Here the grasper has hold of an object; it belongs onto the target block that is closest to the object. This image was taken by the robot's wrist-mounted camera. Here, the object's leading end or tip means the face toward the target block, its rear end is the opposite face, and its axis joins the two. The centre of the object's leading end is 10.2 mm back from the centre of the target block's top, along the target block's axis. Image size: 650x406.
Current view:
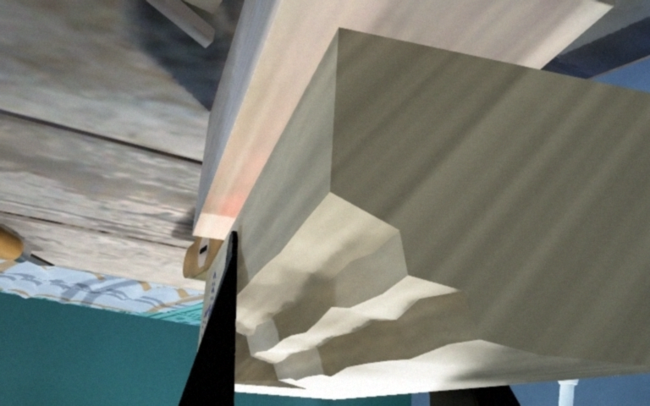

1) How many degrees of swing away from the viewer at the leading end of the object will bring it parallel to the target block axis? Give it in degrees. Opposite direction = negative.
0
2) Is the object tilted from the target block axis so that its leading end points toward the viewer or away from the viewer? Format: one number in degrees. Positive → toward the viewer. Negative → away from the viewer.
0
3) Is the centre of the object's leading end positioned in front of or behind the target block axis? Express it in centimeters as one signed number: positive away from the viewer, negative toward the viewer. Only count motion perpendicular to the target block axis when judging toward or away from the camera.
-0.5
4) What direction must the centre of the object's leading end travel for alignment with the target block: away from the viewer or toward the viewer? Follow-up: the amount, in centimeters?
away, 0.5 cm
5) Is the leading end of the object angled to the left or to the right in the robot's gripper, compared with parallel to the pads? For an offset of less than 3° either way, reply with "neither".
neither
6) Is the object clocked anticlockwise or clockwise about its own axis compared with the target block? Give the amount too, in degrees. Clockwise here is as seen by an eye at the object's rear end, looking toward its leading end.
0°
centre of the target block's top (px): [319, 168]
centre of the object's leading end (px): [340, 220]
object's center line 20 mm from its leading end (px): [332, 354]
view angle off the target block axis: 68°
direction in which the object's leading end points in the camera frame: [0.06, -0.95, 0.32]
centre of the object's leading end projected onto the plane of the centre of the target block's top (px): [344, 158]
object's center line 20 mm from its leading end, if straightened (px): [331, 354]
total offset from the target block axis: 0.6 cm
